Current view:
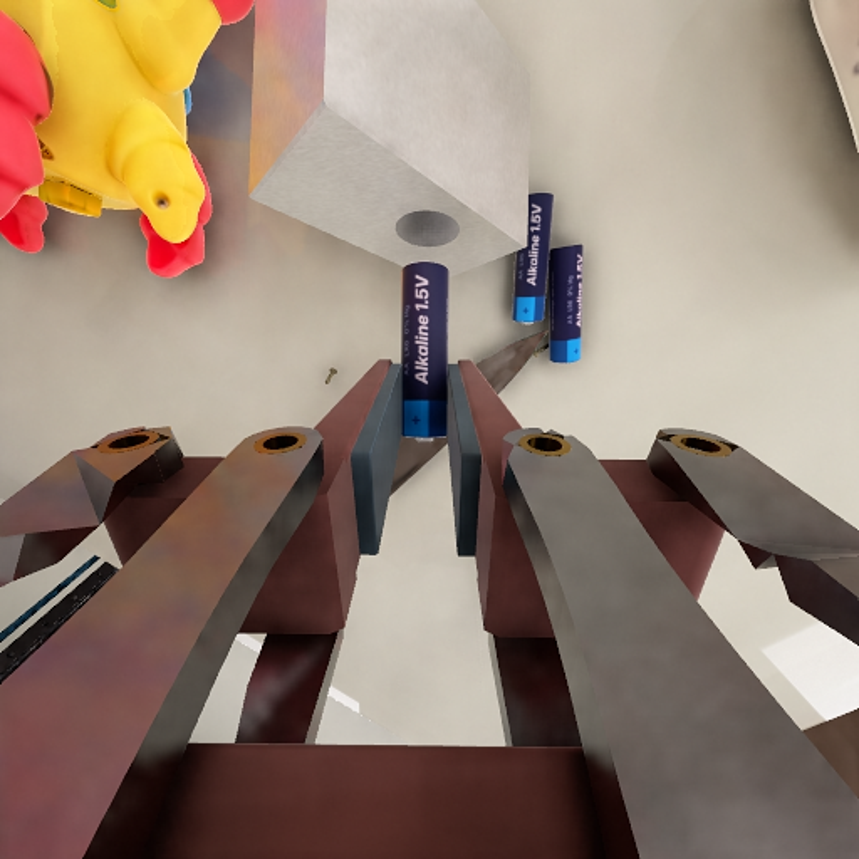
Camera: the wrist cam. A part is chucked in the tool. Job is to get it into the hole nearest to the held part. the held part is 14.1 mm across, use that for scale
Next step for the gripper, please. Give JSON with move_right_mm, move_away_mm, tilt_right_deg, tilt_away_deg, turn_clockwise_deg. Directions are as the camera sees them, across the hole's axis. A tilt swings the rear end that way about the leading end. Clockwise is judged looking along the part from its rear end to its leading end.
{"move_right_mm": 0.4, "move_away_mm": -1.5, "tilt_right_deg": -1, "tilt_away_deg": -4, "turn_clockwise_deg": 0}

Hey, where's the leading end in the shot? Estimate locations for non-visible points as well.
[425, 270]

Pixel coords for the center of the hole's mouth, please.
[427, 230]

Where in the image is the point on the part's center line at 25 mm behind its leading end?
[424, 356]

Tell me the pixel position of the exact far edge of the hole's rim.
[426, 246]

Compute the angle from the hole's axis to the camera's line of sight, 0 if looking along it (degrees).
60.4

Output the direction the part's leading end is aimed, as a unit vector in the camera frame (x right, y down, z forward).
[0.00, -1.00, -0.05]

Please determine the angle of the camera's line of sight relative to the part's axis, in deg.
69.7

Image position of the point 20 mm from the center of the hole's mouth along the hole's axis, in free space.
[425, 298]

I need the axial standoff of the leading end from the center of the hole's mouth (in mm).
11.0

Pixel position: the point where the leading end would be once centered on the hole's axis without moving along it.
[426, 267]

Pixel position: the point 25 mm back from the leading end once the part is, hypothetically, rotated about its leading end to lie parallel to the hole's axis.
[422, 355]

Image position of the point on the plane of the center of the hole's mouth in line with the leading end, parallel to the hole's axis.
[426, 233]
